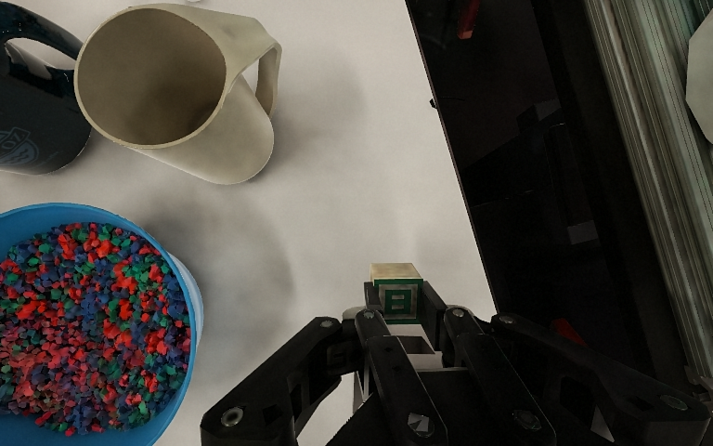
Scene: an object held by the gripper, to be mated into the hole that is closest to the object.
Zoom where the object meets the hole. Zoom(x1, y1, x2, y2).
zoom(340, 240, 470, 370)
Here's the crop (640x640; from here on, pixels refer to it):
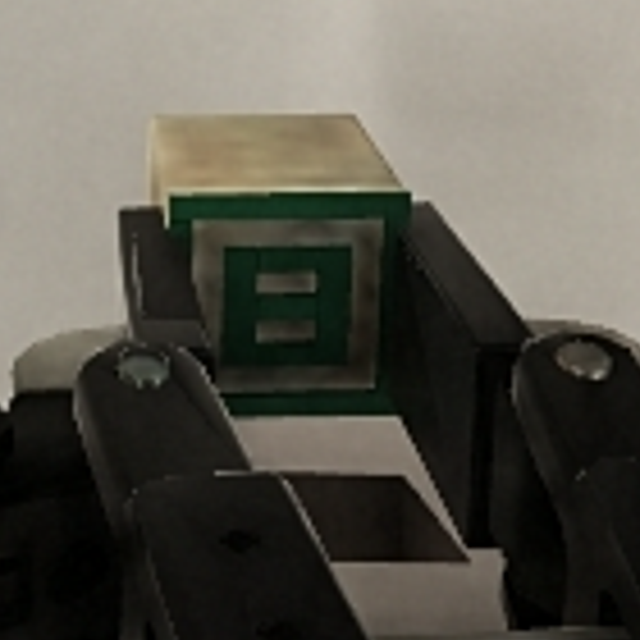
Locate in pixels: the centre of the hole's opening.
(317, 513)
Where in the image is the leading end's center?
(263, 357)
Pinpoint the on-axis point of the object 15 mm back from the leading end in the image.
(266, 248)
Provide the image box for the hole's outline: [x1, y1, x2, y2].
[185, 469, 474, 564]
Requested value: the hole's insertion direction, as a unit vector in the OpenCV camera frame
[-0.03, 1.00, -0.06]
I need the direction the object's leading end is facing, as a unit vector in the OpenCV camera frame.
[0.00, 0.98, 0.20]
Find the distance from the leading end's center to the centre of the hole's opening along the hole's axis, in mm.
17.2 mm
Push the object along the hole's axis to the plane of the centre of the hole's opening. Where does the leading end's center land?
(260, 495)
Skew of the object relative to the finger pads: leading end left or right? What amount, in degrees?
0°
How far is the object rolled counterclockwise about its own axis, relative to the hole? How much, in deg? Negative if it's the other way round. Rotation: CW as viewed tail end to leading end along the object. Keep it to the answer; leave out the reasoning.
+1
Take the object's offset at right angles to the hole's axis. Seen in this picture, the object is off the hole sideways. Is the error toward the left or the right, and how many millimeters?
Toward the left, 7.1 mm
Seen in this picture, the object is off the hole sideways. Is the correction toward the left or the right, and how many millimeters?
Toward the right, 7.1 mm
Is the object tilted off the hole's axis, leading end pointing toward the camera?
no
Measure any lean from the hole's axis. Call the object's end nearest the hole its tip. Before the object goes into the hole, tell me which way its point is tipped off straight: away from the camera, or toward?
Away
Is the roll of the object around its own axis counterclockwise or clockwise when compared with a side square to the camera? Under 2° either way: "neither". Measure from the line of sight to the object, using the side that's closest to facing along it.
counterclockwise
